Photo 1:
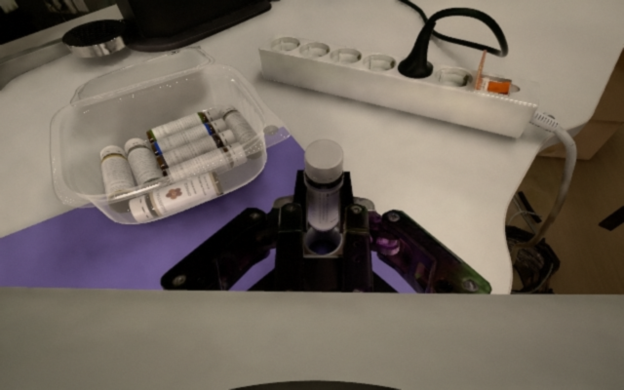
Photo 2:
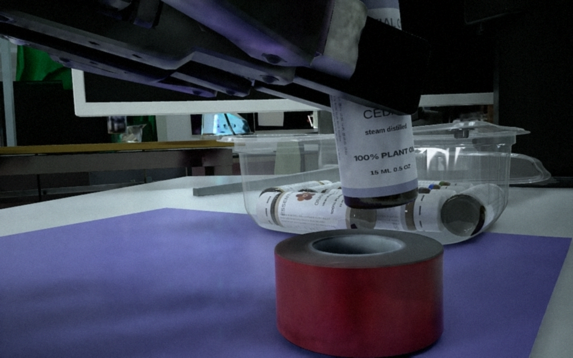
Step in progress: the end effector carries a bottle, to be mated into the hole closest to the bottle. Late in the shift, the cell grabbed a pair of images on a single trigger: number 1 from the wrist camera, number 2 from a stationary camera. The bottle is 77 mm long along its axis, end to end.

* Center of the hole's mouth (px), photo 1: [323, 238]
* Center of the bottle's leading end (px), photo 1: [323, 218]
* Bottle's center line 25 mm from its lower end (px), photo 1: [323, 201]
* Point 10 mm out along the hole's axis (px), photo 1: [323, 231]
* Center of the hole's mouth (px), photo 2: [356, 244]
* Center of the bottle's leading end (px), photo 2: [381, 201]
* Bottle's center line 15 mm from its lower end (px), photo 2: [375, 154]
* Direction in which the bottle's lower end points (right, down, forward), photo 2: [0.15, 0.98, 0.14]
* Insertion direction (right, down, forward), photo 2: [0.04, 1.00, 0.08]
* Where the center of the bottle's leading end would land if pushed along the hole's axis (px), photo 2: [382, 240]
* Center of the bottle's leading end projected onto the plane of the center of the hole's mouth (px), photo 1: [323, 227]
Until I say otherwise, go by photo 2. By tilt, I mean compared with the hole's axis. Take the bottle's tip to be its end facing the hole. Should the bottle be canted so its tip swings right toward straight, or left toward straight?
Left
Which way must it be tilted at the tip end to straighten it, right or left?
left
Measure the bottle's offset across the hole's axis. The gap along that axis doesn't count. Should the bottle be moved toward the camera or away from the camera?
toward the camera
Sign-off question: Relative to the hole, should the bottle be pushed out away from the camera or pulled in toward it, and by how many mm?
In toward the camera, 5 mm
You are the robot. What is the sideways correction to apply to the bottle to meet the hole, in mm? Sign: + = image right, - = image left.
-8 mm
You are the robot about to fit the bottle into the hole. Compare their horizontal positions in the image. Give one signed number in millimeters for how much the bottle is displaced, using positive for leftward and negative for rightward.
-8 mm
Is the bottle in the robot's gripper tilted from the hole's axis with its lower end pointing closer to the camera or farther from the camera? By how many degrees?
5 degrees farther
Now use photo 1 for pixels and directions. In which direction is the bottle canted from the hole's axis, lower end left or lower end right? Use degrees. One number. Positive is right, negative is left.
-1
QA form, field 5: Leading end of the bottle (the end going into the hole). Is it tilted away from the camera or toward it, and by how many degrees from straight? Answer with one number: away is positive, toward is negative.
7°
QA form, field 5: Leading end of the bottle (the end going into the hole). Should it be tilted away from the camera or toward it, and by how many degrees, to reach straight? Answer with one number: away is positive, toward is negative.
-7°
